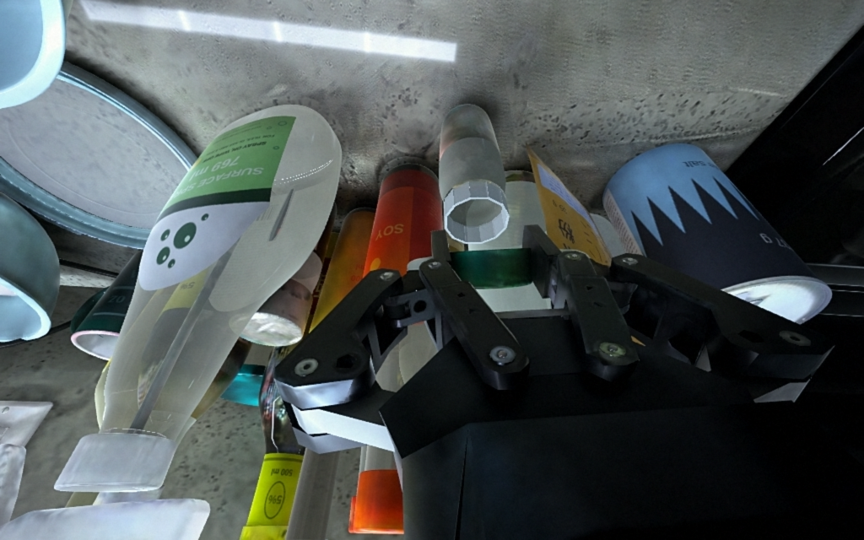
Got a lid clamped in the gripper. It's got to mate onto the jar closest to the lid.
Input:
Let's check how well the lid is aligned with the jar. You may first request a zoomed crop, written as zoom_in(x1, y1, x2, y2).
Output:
zoom_in(420, 130, 590, 300)
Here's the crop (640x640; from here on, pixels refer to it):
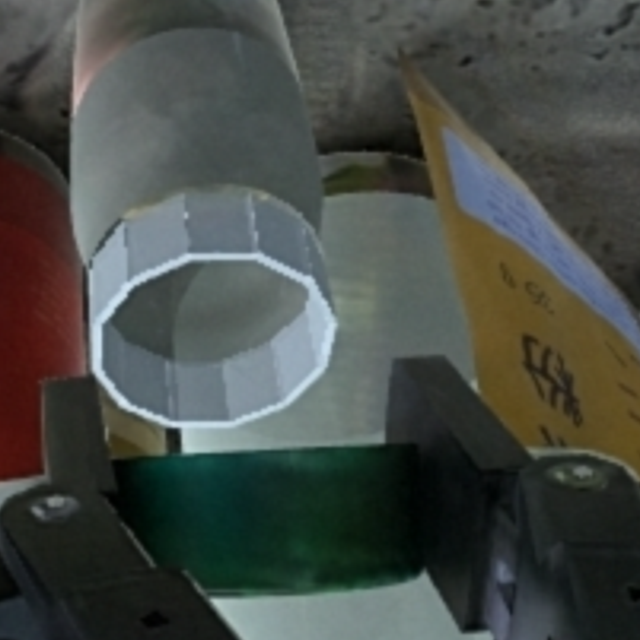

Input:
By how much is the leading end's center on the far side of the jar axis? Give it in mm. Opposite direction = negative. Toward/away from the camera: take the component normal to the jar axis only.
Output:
-7.4

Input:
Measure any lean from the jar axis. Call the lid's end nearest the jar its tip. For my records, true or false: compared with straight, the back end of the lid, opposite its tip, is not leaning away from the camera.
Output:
False
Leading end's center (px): (251, 446)
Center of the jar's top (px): (211, 346)
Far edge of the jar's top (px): (222, 427)
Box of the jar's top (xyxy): [90, 251, 335, 428]
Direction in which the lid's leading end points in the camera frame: [-0.07, -1.00, -0.03]
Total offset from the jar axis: 8.3 mm
